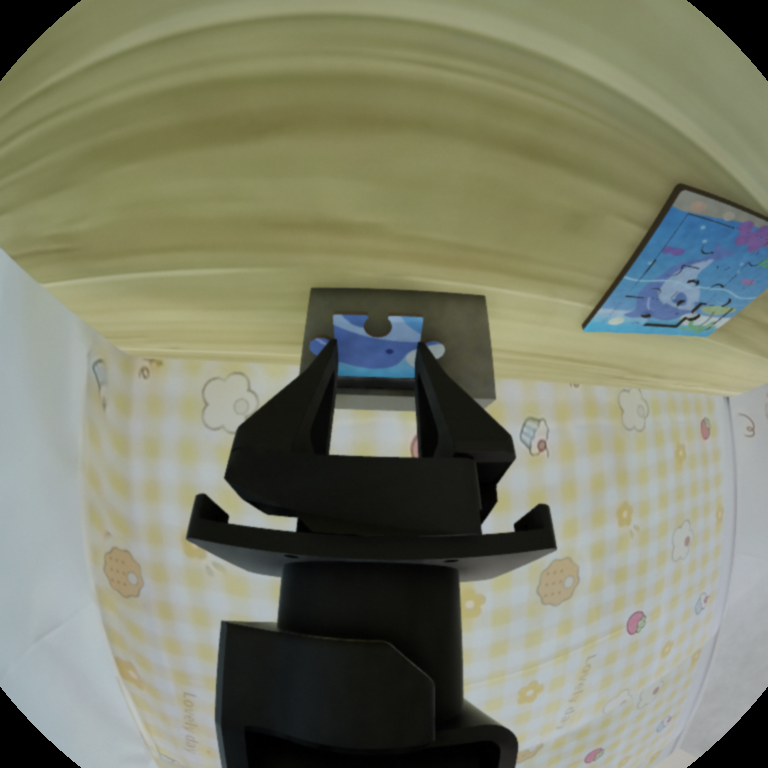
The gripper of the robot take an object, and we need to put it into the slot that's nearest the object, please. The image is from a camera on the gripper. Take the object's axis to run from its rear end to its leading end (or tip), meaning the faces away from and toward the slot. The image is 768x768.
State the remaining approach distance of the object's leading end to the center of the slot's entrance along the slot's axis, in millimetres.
8 mm

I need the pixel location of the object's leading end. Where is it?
(376, 375)

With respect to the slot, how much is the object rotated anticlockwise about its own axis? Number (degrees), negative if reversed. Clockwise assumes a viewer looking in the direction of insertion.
0

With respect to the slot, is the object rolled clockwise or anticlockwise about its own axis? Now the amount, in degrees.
0°

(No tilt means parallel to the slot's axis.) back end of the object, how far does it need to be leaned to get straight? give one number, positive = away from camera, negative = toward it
-23°

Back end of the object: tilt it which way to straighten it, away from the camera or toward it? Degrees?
Toward the camera, 23°

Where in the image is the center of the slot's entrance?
(382, 383)

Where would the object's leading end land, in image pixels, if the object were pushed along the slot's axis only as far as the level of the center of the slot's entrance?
(376, 380)
